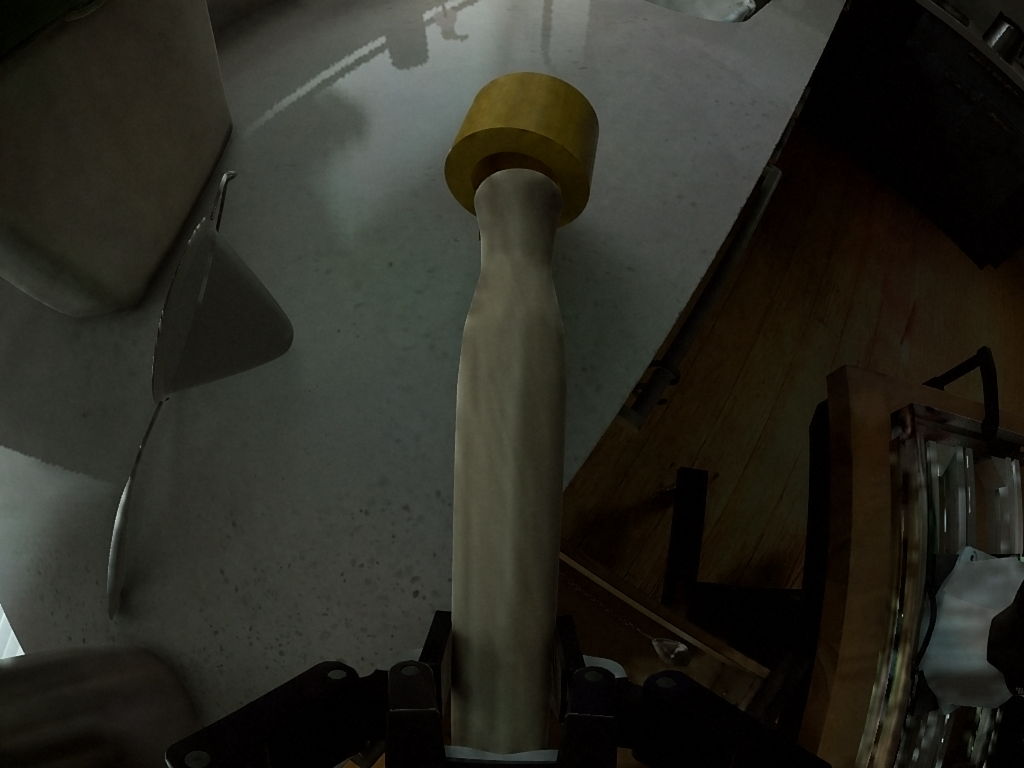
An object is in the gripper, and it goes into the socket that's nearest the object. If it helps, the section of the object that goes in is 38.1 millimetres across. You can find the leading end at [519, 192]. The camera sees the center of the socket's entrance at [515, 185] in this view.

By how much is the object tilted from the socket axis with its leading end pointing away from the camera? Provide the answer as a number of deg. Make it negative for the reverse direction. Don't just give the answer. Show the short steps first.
If it were straight, the object would be seen about 47° from end-on
It's seen about 50° from end-on
Its back end leans 50 - 47 = 3° away from the camera, so its leading end points towards the camera
Final answer: -3
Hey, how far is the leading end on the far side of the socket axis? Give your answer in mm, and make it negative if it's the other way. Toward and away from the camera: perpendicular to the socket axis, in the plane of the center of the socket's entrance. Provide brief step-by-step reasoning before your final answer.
Leading end at [519, 192], socket at [515, 185]
Gap along the axis ≈ 13.6 mm
Pushed straight in, it lands at [524, 172]
Its miss has a component of 15.8 px towards the camera
Scale that way ≈ 1.49 px/mm
Offset = 15.8 / 1.49 = 10.6 mm
Final answer: -10.6
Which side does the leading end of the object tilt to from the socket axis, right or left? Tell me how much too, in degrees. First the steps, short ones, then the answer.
Leading end at [519, 192]
50 mm back along its center line: [515, 292]
If it were straight, that would be at [492, 284]
The difference has a component of 23.9 px right
At about 2.61 px/mm, that's 23.9 / 2.61 = 9.2 mm
Its back end leans asin(9.2 / 50) = 11° that way, so its leading end points left
Final answer: 11 degrees left
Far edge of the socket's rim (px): [507, 213]
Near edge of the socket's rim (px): [524, 154]
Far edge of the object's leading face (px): [511, 215]
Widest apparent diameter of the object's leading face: 79 px
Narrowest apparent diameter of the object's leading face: 49 px
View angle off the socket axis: 46 degrees
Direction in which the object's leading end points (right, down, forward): [0.03, -0.96, 0.28]
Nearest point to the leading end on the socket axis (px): [509, 206]
